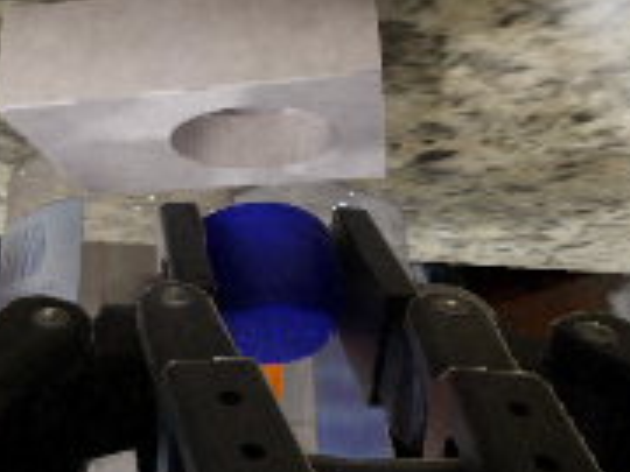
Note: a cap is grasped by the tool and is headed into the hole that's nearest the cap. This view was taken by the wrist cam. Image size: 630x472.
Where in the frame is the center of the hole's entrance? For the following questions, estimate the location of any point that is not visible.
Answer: (253,140)

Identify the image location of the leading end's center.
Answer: (256,240)

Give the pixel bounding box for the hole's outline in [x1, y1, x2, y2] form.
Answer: [169, 105, 339, 169]

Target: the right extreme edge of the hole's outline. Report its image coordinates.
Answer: (340,138)

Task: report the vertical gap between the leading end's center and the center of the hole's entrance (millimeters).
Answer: 22

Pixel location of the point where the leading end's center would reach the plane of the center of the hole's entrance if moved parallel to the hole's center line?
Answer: (254,143)

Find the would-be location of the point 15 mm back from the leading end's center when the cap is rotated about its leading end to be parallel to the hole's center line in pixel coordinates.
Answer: (258,312)

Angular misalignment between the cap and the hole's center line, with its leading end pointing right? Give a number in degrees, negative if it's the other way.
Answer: -4

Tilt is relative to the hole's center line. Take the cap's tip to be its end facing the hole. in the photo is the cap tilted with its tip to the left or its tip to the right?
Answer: left

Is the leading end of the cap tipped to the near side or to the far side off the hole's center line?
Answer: far side

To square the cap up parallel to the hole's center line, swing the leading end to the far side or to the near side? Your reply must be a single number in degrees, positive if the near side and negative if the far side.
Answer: 18

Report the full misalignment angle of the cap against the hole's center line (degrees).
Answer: 18
